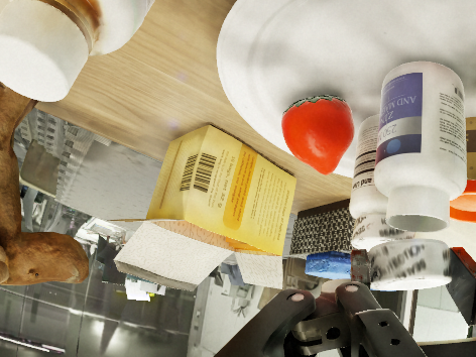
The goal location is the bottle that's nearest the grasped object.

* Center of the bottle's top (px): [417, 224]
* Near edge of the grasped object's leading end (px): [408, 238]
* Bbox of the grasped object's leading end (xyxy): [368, 237, 448, 256]
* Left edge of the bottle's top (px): [384, 221]
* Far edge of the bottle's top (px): [416, 232]
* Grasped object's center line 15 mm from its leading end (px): [410, 279]
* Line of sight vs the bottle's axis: 73.7 deg
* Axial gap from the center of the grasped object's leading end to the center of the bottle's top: 12 mm
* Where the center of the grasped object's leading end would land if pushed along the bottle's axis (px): [410, 224]
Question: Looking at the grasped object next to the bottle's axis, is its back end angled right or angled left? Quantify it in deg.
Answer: Right, 8.7 deg
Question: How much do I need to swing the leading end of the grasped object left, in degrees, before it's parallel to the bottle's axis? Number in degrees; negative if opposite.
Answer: -8.7
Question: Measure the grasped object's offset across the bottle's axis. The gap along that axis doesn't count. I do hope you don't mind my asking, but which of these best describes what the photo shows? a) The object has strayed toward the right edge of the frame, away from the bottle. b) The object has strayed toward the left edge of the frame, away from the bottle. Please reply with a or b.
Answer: b
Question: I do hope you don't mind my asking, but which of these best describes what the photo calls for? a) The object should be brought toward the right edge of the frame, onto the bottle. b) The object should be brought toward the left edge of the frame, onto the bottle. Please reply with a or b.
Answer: a
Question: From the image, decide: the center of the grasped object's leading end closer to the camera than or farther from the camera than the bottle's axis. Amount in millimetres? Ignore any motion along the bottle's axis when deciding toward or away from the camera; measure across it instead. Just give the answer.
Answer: Farther, 2 mm
